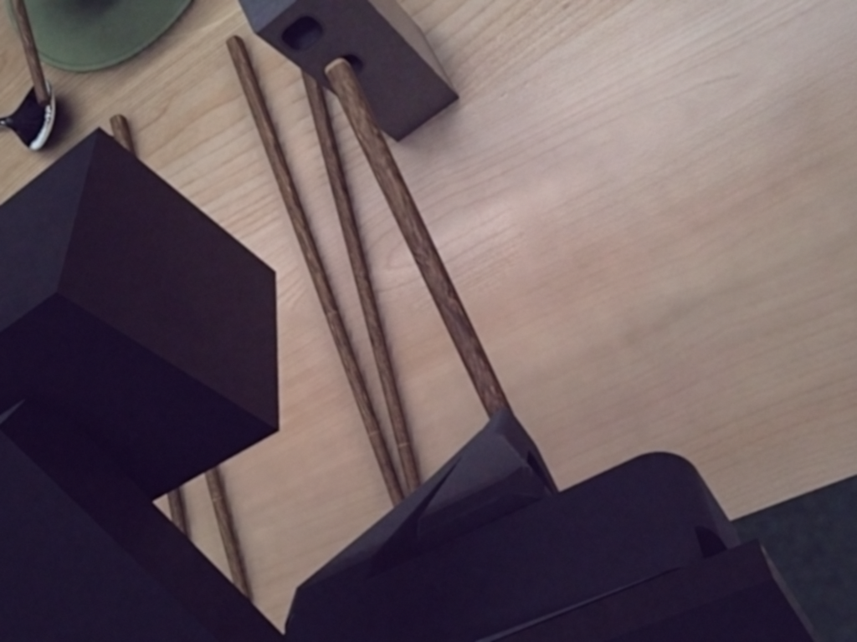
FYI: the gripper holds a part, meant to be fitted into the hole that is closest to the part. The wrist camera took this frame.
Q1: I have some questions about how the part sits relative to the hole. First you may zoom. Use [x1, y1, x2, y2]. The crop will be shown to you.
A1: [240, 0, 420, 180]
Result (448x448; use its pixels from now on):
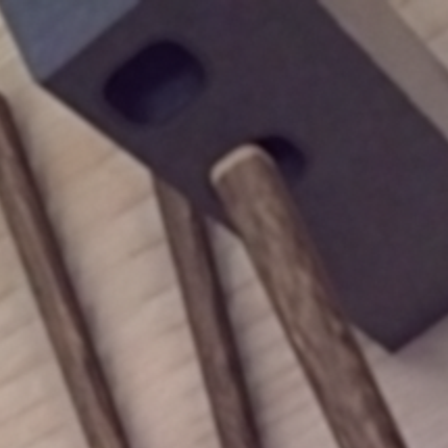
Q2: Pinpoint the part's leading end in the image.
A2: (240, 167)
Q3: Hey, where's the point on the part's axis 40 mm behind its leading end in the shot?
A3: (362, 427)
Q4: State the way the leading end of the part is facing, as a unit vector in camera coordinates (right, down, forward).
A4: [-0.39, -0.86, 0.32]
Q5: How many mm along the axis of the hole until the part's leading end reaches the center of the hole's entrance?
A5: 16.9 mm
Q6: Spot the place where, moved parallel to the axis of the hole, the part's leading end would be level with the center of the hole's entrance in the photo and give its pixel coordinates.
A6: (189, 66)
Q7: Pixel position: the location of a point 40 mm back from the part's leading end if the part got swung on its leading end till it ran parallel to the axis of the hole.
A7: (373, 424)
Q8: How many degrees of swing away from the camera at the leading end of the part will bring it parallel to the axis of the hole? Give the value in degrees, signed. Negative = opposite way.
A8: -1
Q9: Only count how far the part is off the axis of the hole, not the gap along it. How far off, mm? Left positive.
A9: -4.8 mm
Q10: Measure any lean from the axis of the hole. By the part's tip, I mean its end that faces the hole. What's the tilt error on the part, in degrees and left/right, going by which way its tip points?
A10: 2° right
